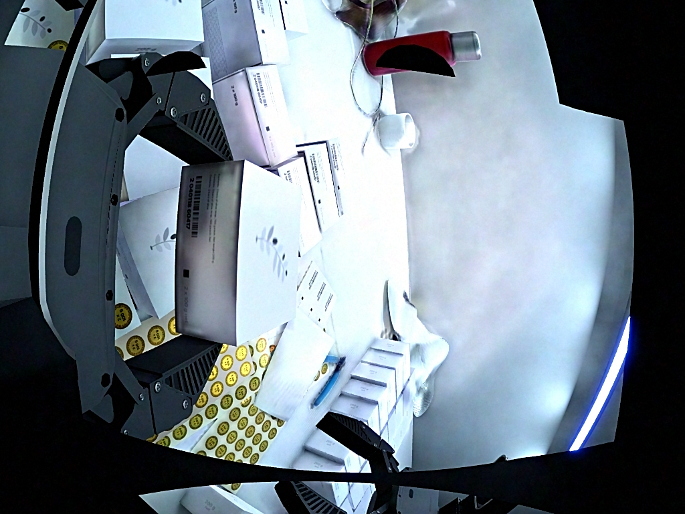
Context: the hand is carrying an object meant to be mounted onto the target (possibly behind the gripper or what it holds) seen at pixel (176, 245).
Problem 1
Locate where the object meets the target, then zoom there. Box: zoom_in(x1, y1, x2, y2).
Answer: zoom_in(50, 70, 350, 370)
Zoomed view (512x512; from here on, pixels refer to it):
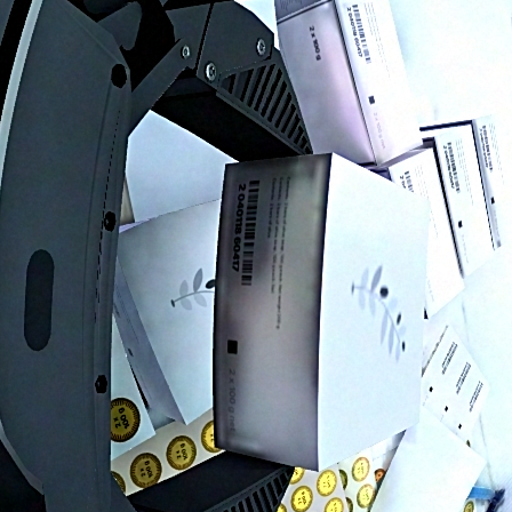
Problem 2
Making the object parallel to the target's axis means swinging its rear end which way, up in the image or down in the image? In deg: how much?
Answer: down, 1°
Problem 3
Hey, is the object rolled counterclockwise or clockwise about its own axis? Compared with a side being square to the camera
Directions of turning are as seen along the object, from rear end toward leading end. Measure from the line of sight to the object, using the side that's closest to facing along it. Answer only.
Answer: counterclockwise
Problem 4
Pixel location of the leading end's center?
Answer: (284, 306)
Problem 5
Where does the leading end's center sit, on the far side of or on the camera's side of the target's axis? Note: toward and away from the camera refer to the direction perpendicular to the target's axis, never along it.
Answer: camera's side
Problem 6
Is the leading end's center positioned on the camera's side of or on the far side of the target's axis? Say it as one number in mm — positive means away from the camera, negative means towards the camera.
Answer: -7.2
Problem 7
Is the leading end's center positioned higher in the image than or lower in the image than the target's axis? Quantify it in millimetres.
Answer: lower, 0.6 mm
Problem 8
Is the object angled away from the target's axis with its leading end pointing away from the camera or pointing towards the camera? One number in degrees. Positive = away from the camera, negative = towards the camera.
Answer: -16
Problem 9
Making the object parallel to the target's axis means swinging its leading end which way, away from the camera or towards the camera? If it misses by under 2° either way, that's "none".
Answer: away
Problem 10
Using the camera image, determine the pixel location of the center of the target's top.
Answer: (215, 298)
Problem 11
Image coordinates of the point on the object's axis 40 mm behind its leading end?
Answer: (367, 312)
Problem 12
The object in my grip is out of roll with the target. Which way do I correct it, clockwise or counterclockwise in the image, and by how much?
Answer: Counterclockwise, by 26°.
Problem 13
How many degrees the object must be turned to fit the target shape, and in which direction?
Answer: 26° counterclockwise
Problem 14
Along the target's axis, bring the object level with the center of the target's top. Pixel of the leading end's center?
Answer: (203, 299)
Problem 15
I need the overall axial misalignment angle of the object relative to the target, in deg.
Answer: 16°
